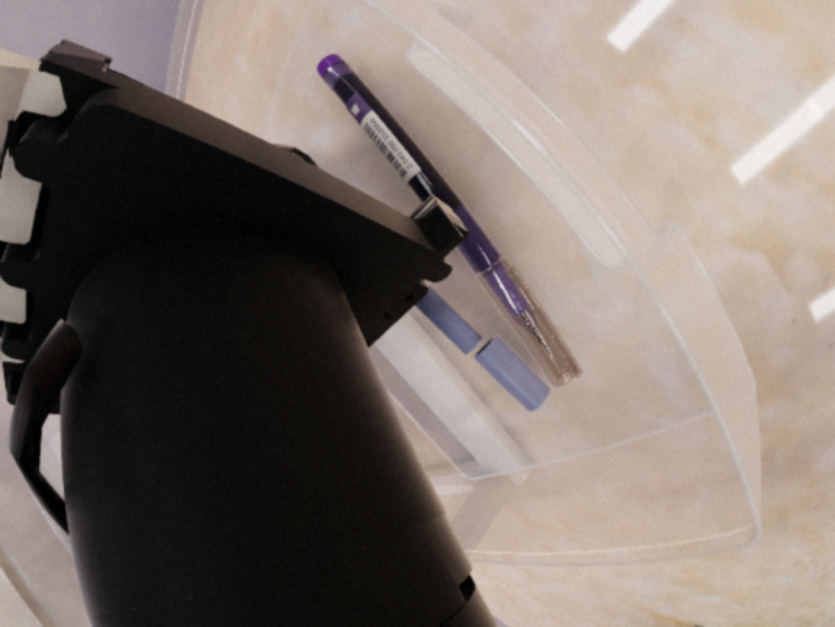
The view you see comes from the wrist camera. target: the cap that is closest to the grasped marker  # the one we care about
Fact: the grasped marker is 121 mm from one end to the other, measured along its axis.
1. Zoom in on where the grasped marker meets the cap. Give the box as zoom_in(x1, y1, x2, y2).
zoom_in(380, 260, 520, 400)
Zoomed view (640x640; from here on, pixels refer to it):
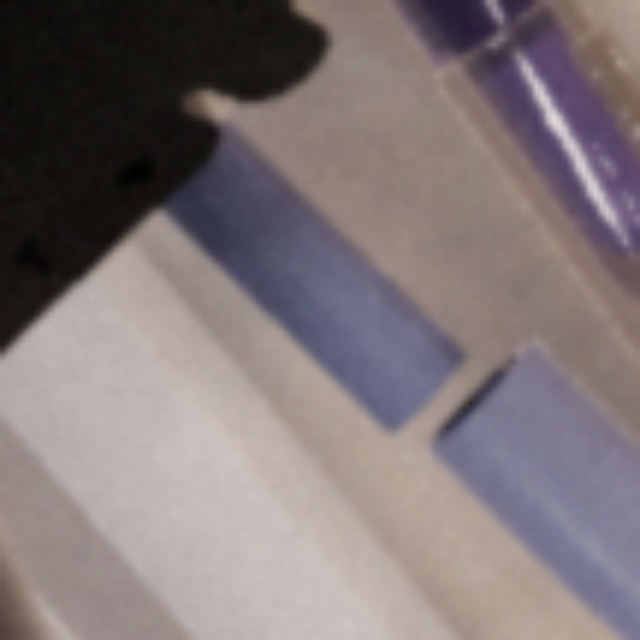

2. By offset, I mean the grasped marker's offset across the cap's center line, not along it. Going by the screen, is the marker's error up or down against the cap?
The error is down on the screen.

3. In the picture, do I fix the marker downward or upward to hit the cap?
Fix it upward in the picture.

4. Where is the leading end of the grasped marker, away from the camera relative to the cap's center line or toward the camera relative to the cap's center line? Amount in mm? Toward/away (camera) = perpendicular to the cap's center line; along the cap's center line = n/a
Unclear from this view: somewhere between 18.0 mm toward and 10.0 mm away. I'd look again from closer, or from another side.

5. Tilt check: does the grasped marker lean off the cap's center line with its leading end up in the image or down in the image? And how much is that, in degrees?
Up, 0.2°

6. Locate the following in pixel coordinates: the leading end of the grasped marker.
(430, 395)

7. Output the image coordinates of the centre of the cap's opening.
(475, 398)

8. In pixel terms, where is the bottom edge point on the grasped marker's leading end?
(390, 436)

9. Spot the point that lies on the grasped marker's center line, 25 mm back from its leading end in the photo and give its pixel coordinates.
(209, 178)

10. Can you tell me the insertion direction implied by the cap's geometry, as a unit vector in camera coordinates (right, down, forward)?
[0.71, 0.70, -0.11]

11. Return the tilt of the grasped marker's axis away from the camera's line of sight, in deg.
86.5°

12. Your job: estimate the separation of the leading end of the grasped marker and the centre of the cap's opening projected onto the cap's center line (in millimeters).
2.9 mm

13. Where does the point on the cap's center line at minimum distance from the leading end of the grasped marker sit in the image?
(450, 372)

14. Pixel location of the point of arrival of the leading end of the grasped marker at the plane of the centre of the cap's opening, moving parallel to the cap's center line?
(455, 420)

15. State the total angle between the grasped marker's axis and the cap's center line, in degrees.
0.5°
